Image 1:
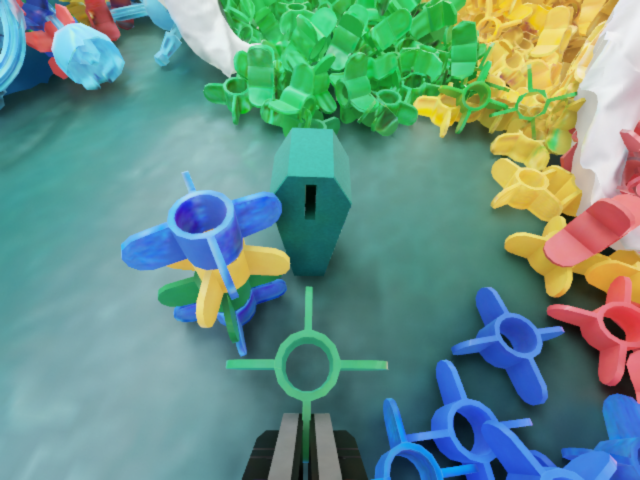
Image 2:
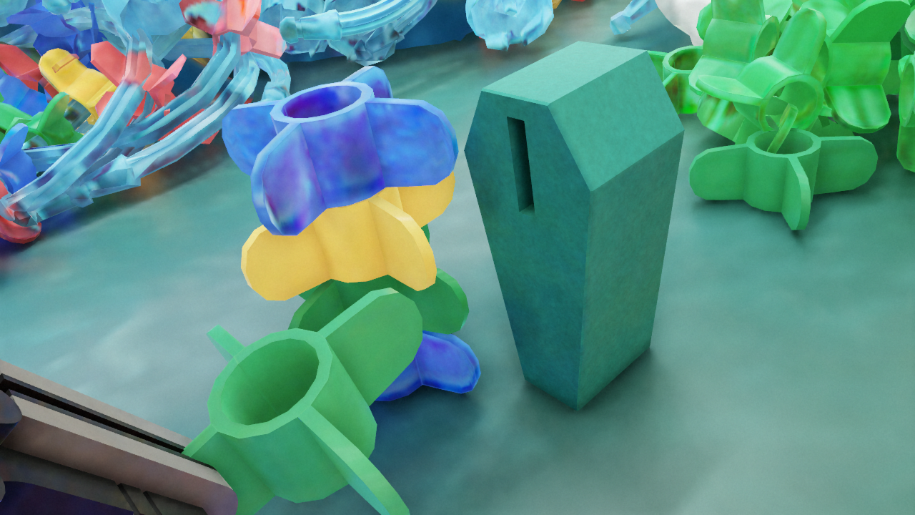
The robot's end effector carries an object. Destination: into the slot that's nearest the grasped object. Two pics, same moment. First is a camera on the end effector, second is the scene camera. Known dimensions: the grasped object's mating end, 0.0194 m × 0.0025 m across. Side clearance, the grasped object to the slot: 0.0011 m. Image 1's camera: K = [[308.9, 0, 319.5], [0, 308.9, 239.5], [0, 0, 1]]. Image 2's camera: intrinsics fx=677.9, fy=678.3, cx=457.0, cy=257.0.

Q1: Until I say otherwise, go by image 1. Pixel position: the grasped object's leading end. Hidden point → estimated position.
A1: [309, 288]

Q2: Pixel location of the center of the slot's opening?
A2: [310, 203]

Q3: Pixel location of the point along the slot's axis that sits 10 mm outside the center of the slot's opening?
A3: [309, 222]

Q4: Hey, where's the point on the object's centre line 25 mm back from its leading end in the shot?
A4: [307, 355]

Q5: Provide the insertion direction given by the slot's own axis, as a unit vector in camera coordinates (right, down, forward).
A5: [0.01, -0.82, 0.58]

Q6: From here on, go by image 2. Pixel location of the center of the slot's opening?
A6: [521, 169]

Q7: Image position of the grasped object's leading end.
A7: [414, 307]

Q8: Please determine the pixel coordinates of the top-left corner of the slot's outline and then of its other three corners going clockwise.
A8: [506, 116], [524, 120], [535, 218], [519, 212]

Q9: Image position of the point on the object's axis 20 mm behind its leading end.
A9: [332, 381]

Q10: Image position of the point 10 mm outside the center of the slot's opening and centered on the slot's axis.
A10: [485, 190]

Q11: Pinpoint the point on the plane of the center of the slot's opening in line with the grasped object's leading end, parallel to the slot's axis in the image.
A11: [531, 229]

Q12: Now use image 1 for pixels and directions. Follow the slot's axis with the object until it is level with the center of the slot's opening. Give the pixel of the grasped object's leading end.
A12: [311, 224]

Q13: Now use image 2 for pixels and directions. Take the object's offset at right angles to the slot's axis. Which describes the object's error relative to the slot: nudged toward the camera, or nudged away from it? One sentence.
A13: It's nudged away from the camera.

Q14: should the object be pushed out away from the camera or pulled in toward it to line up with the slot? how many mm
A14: pulled in toward the camera, 8.2 mm

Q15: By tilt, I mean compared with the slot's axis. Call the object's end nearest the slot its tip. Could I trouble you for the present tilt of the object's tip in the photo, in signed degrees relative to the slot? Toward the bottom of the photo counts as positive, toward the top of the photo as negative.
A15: -8°

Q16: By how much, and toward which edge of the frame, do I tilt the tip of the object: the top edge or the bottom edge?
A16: 8° toward the bottom edge

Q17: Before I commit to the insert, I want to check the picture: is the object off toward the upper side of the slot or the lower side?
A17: It's off toward the lower side in the picture.

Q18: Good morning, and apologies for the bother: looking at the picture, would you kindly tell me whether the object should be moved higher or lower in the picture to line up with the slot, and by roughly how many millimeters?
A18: Higher, by 11.5 mm

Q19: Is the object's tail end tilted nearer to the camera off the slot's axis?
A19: no

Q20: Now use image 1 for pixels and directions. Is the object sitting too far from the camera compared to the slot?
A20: Yes

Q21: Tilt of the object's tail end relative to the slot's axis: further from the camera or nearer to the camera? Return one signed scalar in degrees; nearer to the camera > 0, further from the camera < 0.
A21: -10

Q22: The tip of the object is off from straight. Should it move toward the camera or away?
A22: away
